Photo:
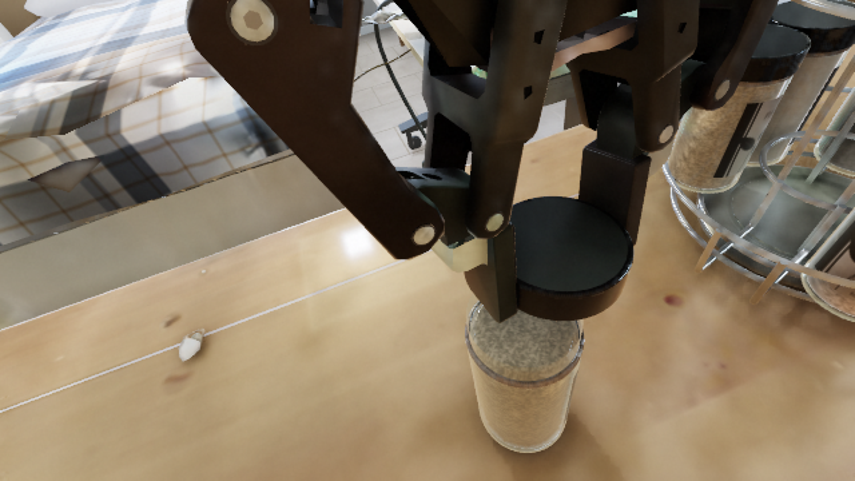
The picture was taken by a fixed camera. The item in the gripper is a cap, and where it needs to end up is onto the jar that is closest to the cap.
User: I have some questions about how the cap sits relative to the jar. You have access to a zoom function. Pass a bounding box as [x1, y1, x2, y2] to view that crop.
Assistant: [420, 191, 710, 481]
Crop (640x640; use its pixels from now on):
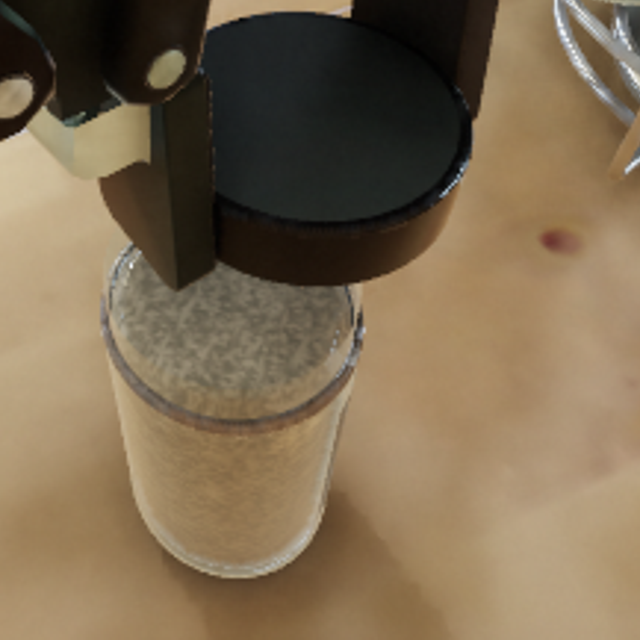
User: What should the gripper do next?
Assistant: Tilt the cap's upper end 2 deg to the left, pivoting on its bottom. Move the cap 9.2 mm to the left and 11.5 mm nearer to the camera. Then slide it straight on.
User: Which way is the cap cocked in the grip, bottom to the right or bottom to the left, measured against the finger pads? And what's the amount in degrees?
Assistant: Left, 1 deg
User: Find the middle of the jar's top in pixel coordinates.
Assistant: (227, 270)
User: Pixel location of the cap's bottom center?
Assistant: (295, 163)
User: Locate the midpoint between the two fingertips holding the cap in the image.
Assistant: (282, 173)
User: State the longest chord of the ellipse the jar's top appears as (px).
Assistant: 260 px
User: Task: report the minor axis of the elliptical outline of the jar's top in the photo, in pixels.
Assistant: 216 px
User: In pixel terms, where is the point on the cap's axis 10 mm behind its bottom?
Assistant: (302, 118)
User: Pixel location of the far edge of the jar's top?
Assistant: (236, 172)
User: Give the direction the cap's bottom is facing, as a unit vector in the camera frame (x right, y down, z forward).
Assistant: [0.12, 0.70, 0.71]
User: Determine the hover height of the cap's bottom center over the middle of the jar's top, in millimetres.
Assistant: 14.0 mm
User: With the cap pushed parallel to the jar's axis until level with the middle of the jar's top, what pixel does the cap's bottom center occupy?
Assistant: (290, 217)
